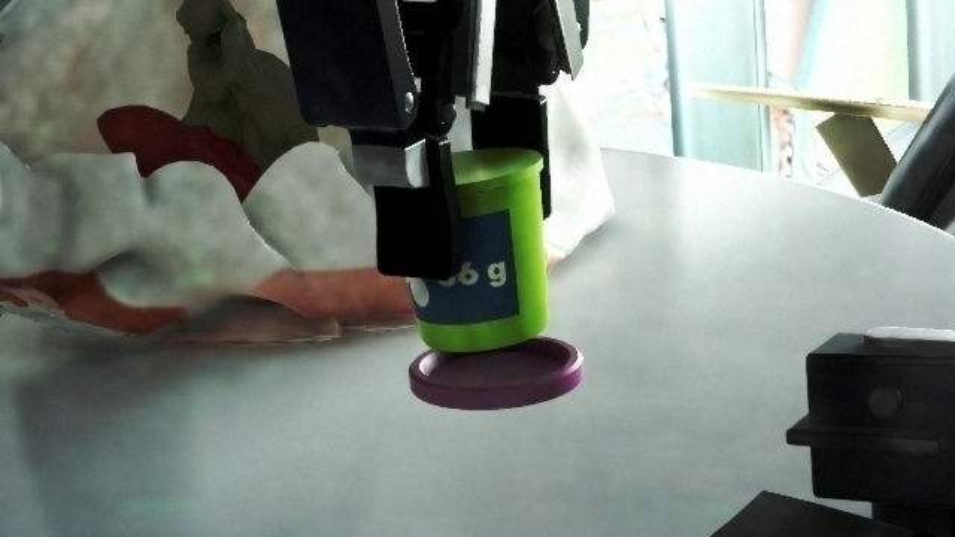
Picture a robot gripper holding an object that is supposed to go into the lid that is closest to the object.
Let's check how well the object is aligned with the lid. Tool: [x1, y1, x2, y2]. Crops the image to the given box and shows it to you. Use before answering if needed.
[320, 120, 670, 470]
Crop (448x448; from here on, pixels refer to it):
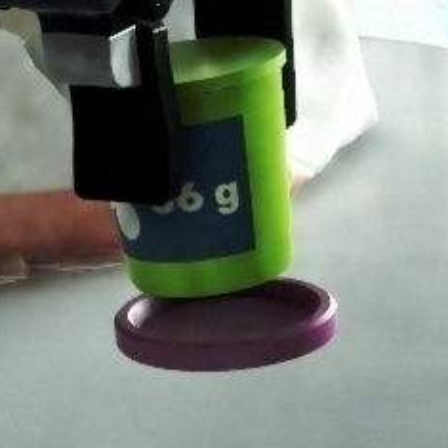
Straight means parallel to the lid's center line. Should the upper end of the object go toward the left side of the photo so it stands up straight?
No
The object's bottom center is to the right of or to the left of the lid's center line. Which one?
left
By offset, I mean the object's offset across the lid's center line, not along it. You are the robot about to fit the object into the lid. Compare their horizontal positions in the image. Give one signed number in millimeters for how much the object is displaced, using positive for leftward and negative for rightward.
+2 mm
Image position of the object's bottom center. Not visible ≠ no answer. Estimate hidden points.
x=212, y=271
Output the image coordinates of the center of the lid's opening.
x=224, y=307
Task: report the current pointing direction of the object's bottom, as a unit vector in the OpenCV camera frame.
[0.14, 0.96, 0.23]
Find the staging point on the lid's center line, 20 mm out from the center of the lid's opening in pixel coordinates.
x=218, y=218
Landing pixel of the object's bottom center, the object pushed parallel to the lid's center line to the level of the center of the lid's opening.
x=214, y=305
